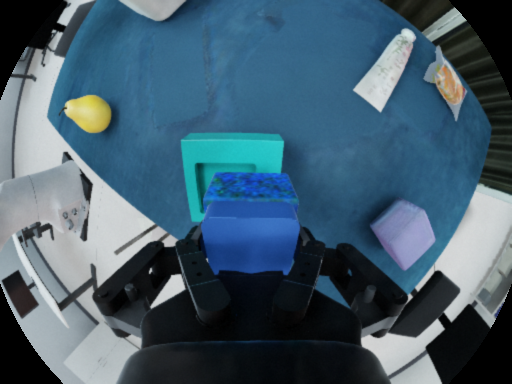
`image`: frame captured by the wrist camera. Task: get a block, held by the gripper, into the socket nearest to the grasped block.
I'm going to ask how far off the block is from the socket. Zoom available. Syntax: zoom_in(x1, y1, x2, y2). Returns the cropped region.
zoom_in(140, 90, 360, 310)
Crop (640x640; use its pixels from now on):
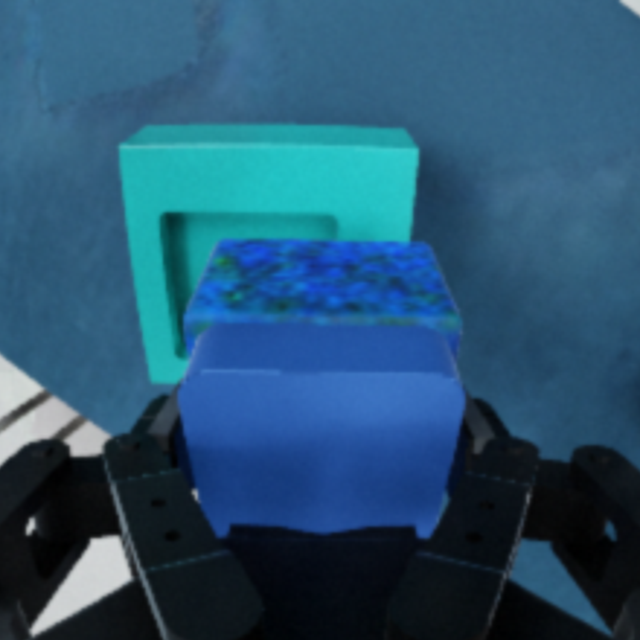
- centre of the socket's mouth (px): [249, 292]
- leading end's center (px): [321, 333]
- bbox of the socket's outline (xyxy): [157, 211, 338, 363]
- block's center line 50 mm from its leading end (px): [320, 444]
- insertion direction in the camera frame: [-0.03, -0.49, 0.87]
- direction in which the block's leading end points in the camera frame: [-0.02, -0.48, 0.88]
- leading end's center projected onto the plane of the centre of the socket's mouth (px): [320, 280]
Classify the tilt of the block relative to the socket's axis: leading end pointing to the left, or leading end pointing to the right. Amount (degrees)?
right, 1°
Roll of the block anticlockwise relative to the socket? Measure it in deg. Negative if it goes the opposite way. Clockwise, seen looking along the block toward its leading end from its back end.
+1
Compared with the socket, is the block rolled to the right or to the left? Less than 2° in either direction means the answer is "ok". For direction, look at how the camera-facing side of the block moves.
ok
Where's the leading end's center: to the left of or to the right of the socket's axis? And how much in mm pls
right, 26.5 mm
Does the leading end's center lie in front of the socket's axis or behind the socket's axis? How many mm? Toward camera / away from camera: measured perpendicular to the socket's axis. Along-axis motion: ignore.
in front, 8.4 mm
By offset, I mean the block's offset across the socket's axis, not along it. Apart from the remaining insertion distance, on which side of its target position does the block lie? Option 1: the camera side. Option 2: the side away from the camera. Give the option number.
1
